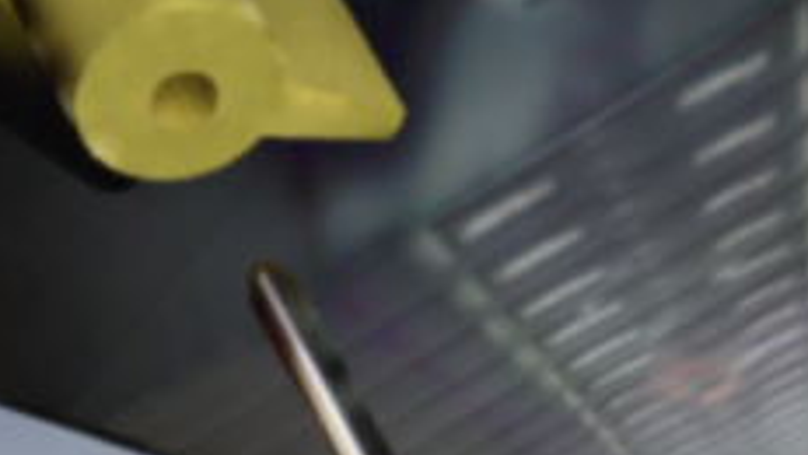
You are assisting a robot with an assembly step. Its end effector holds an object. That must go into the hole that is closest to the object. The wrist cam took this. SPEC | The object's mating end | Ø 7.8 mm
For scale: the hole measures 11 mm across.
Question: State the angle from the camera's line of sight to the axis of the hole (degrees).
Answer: 49
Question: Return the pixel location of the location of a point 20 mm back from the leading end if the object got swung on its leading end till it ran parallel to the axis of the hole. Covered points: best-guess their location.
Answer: (318, 377)
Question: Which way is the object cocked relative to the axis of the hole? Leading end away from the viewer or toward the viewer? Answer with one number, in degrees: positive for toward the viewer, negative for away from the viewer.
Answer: -7
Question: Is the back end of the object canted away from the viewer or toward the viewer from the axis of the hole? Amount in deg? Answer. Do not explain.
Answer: 7° toward
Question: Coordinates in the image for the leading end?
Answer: (262, 270)
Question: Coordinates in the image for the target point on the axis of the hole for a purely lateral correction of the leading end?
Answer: (269, 262)
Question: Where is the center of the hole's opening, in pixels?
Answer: (184, 100)
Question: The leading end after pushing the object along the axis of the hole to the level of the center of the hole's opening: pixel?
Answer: (177, 108)
